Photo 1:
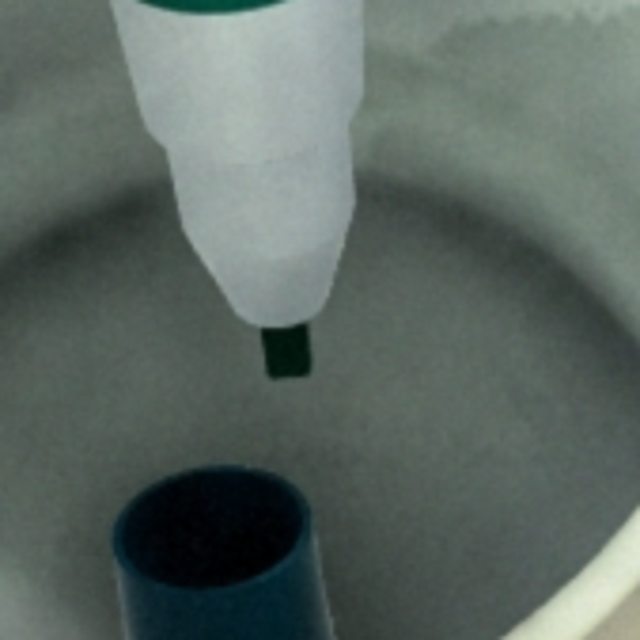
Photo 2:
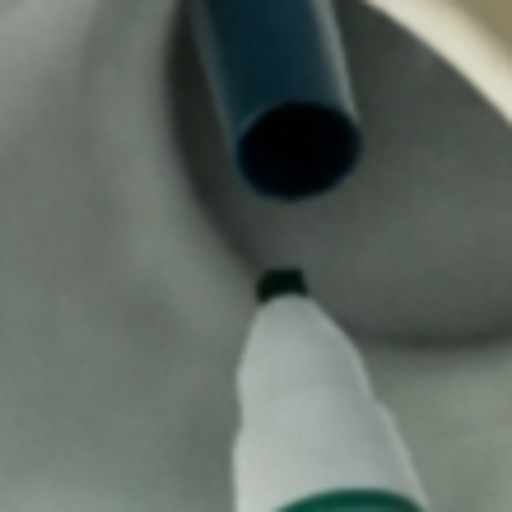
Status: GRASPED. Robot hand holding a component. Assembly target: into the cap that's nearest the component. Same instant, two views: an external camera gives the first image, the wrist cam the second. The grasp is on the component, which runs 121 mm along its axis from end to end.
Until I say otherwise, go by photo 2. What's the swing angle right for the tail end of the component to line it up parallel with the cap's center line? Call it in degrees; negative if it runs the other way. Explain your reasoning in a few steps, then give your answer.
Leading end at (284, 272)
30 mm back along its center line: (332, 488)
If it were straight, that would be at (331, 488)
The difference has a component of 1.1 px right
At about 11.0 px/mm, that's 1.1 / 11.0 = 0.1 mm
Its tail end leans asin(0.1 / 30) = 0° that way
Answer: 0
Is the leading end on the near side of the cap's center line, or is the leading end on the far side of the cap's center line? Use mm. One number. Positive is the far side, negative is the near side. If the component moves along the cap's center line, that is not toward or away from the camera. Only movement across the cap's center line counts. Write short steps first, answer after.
Photo 2: leading end at (284, 272), cap at (296, 150)
Photo 1: leading end at (292, 378), cap at (212, 529)
Let g be the gap along the axis, d the offset away from photo 2's camera, and s the offset to the right in photo 2
s ≈ -4.3 mm
In photo 2 it looks 12.0 mm out along the axis: 0.61 g + 0.79 d + 0.02 s = 12.0
In photo 1 it looks 7.2 mm across the axis (right is positive): 0.8 d - 0.6 s = 7.2
Solving: g = 12.3 mm, d = 5.8 mm
Answer: 5.8
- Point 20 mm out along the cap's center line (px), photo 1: (177, 306)
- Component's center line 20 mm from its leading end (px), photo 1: (259, 146)
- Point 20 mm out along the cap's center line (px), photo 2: (327, 271)
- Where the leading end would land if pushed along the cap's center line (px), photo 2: (268, 199)
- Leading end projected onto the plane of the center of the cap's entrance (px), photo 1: (311, 513)
